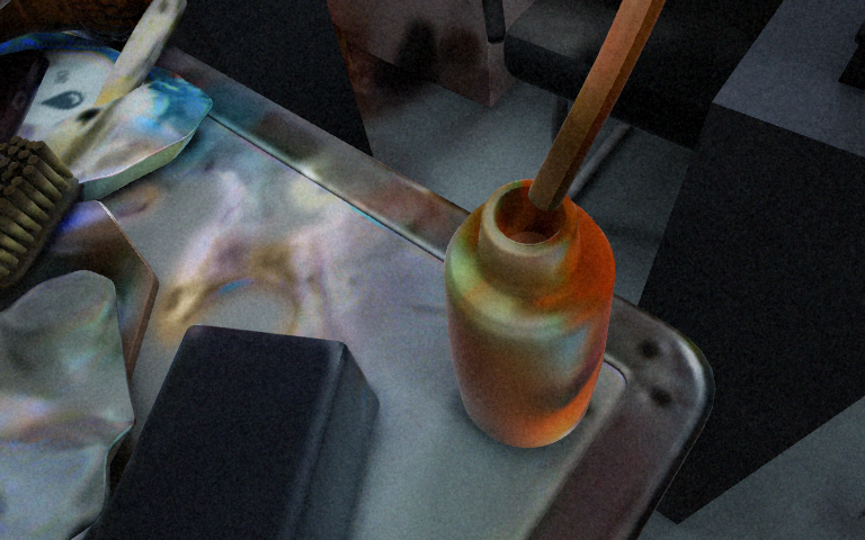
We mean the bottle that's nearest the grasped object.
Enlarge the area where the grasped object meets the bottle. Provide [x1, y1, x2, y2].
[390, 90, 650, 350]
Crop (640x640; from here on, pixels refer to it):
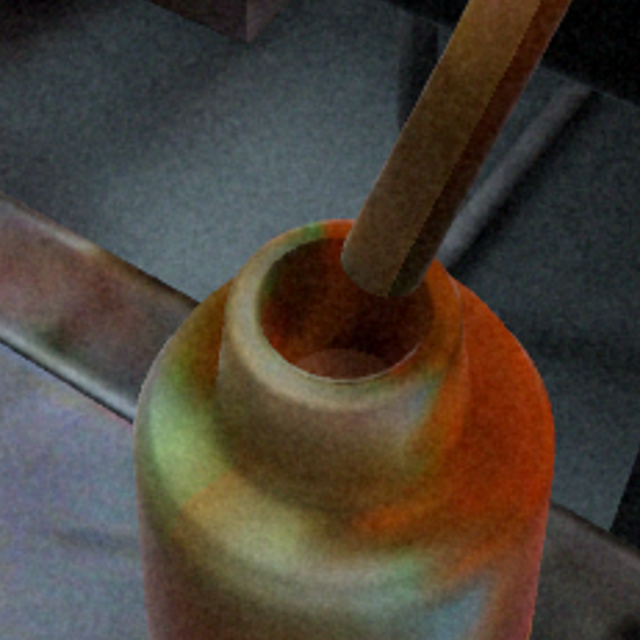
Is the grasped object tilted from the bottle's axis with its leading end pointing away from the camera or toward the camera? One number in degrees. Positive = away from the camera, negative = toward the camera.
-9
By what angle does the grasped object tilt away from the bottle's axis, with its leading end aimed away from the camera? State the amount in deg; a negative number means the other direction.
-9
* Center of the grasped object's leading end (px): (378,272)
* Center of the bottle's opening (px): (342,307)
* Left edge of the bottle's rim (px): (256,305)
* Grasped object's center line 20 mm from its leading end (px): (460,71)
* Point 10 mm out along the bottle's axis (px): (345,232)
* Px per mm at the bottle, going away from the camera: 9.4
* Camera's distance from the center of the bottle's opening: 12.8 cm
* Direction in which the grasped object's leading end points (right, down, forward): [-0.14, 0.62, 0.77]
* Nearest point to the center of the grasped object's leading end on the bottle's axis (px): (344,255)
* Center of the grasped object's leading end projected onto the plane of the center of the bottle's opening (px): (375,323)
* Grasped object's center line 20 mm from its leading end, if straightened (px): (389,94)
